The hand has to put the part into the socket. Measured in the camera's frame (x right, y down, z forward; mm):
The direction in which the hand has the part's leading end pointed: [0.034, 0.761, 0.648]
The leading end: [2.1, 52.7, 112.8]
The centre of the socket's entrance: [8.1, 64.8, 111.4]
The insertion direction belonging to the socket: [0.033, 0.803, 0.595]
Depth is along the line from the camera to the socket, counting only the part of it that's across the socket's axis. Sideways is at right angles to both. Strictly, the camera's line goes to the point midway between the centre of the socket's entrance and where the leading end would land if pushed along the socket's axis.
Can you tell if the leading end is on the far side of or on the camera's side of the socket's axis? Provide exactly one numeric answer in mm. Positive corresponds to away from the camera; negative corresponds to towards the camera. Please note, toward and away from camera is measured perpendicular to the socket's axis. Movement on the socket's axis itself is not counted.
8

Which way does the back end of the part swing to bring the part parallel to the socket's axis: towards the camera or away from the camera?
Away

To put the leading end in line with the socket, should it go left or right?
Right
